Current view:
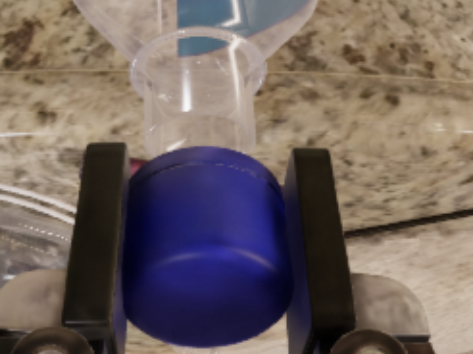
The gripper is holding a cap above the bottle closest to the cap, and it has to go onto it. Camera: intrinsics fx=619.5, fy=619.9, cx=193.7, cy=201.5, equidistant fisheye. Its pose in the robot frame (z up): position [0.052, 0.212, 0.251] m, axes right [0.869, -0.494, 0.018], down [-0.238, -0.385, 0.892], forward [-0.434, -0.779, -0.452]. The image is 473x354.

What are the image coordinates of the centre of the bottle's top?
(199, 142)
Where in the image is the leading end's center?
(202, 206)
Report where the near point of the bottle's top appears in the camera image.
(198, 109)
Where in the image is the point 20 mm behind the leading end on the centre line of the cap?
(205, 292)
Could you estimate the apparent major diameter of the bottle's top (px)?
113 px
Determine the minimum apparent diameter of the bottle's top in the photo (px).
61 px
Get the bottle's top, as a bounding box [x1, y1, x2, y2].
[143, 109, 256, 170]
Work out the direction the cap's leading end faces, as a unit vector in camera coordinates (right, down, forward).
[-0.01, -0.72, 0.70]
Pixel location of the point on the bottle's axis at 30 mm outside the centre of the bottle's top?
(203, 269)
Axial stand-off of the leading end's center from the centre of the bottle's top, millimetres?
21.6 mm
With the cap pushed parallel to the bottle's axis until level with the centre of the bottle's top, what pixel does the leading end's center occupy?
(199, 112)
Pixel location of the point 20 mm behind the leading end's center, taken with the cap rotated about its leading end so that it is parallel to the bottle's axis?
(205, 307)
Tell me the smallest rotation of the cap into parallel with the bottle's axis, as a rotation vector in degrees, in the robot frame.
[15, -8, 0]
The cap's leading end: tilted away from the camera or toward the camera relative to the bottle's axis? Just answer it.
away
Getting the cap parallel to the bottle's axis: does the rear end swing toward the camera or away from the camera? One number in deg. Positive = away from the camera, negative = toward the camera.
17
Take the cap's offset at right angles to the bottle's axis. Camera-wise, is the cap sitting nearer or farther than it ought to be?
nearer
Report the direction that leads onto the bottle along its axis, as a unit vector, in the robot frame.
[0.00, 0.00, -1.00]
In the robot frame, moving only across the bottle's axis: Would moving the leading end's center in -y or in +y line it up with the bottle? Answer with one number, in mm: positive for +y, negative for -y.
-10.0
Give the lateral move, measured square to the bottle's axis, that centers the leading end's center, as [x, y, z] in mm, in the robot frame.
[-5.6, -10.0, 0.0]
